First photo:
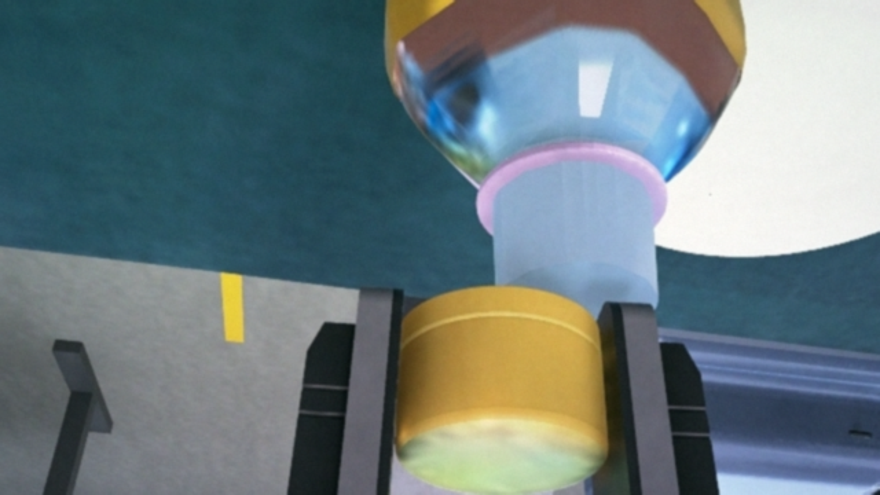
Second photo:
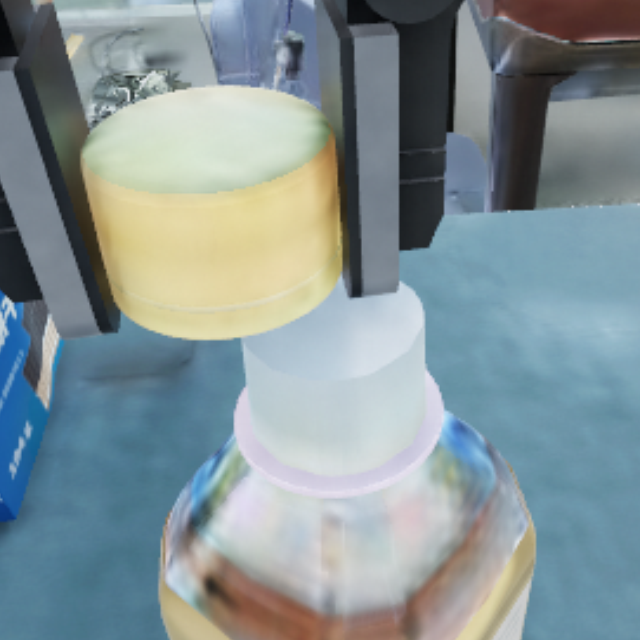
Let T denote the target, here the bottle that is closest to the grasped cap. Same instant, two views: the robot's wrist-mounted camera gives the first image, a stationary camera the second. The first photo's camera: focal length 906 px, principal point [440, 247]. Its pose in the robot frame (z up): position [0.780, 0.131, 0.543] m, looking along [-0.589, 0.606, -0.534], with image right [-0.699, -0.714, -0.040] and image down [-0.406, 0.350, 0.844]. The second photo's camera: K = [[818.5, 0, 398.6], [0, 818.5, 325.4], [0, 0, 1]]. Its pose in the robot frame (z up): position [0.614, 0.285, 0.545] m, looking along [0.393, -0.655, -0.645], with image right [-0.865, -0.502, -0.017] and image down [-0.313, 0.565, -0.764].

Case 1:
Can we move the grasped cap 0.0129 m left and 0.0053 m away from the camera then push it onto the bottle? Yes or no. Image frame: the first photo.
No. That move goes the wrong way. Move the grasped cap 0.0129 m right and 0.0053 m away from the camera. Then guide it straight on.
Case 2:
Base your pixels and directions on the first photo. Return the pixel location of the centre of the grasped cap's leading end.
[498, 336]
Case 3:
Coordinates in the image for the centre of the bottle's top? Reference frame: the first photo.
[576, 303]
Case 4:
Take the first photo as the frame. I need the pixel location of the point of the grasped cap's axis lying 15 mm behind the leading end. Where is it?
[499, 424]
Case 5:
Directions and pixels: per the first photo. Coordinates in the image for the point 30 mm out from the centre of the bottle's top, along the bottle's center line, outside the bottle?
[584, 477]
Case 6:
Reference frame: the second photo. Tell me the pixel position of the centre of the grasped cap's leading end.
[229, 269]
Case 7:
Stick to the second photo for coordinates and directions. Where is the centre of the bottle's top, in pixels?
[332, 317]
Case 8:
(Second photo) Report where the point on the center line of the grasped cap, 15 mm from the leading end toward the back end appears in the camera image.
[213, 173]
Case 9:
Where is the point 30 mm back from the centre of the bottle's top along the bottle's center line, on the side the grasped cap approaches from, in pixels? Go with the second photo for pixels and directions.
[315, 130]
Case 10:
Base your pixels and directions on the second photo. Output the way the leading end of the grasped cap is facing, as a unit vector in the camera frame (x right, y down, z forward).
[0.01, 0.78, 0.62]
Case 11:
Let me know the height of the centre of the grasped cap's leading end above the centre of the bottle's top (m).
0.0088
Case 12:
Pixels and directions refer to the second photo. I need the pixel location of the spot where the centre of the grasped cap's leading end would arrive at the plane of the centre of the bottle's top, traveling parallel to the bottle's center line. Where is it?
[238, 317]
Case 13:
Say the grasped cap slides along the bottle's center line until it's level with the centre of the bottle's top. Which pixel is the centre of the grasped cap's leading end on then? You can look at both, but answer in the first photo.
[498, 288]
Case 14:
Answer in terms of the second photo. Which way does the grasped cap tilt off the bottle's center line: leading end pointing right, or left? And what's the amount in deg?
1° left
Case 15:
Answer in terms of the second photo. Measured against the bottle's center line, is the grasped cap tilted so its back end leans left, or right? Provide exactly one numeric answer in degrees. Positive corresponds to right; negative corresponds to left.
1
